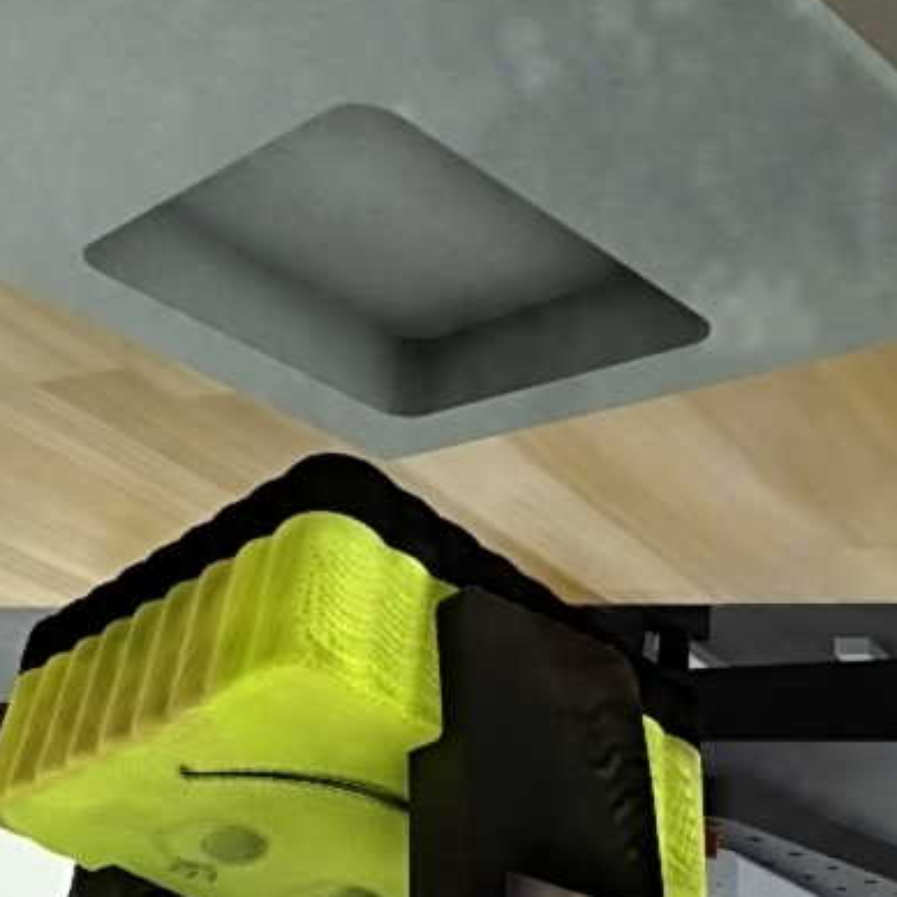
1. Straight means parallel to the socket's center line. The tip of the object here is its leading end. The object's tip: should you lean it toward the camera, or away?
toward

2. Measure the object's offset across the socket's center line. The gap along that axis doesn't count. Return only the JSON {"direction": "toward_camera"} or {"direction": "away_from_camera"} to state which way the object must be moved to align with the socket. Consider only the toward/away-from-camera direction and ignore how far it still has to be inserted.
{"direction": "away_from_camera"}

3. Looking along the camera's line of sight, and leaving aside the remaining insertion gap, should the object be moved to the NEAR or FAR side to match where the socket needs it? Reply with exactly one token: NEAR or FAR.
FAR

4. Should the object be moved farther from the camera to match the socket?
Yes

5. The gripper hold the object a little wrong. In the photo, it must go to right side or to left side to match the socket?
Left side

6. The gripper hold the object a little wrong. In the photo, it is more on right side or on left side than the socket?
Right side

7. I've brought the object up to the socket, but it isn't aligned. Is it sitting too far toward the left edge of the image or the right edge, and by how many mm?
The right edge, 4 mm
